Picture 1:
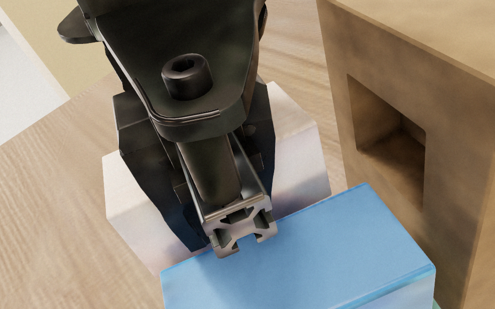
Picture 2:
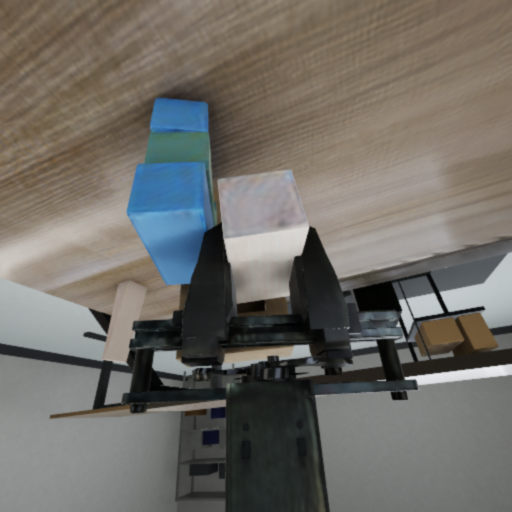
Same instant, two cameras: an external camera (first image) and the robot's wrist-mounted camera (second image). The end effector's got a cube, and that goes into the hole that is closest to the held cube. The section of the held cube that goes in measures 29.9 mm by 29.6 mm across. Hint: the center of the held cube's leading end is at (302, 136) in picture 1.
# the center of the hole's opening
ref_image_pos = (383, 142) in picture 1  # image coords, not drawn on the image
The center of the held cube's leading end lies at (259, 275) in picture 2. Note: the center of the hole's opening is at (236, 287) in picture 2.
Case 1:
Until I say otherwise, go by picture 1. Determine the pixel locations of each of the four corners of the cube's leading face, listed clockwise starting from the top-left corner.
(273, 79), (317, 121), (332, 195), (292, 147)
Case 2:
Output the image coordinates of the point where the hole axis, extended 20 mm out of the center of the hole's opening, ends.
(325, 172)
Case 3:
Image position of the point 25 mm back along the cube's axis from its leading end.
(231, 170)
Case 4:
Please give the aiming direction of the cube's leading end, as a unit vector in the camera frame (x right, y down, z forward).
[0.90, -0.43, 0.10]
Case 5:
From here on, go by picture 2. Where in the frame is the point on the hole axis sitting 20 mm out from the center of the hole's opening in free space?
(232, 272)
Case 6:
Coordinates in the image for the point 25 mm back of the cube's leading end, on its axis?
(258, 252)
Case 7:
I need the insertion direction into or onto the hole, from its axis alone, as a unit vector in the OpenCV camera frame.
[0.04, 0.53, 0.85]
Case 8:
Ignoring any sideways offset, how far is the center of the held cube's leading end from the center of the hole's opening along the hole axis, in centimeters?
1.91 cm
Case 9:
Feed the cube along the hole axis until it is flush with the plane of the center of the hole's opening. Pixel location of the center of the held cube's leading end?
(260, 289)
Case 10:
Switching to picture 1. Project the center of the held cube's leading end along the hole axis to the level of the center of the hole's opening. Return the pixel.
(354, 110)
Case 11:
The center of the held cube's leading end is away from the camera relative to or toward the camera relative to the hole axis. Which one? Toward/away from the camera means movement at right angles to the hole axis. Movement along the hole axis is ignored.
Away
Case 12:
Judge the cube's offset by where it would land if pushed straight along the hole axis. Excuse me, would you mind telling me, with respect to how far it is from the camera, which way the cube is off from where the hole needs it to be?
Too far from the camera
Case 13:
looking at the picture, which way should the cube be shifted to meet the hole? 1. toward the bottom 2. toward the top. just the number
1
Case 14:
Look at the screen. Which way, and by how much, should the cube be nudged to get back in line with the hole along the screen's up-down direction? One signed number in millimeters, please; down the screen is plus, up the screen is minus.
+13.0 mm
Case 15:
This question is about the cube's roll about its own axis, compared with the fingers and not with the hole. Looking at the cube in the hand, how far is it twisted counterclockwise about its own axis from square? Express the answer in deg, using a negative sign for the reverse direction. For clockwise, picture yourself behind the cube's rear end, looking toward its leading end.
6
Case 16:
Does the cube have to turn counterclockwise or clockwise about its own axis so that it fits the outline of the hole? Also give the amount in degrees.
3 degrees clockwise
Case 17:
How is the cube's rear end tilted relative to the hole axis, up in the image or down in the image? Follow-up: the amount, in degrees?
1 degree up
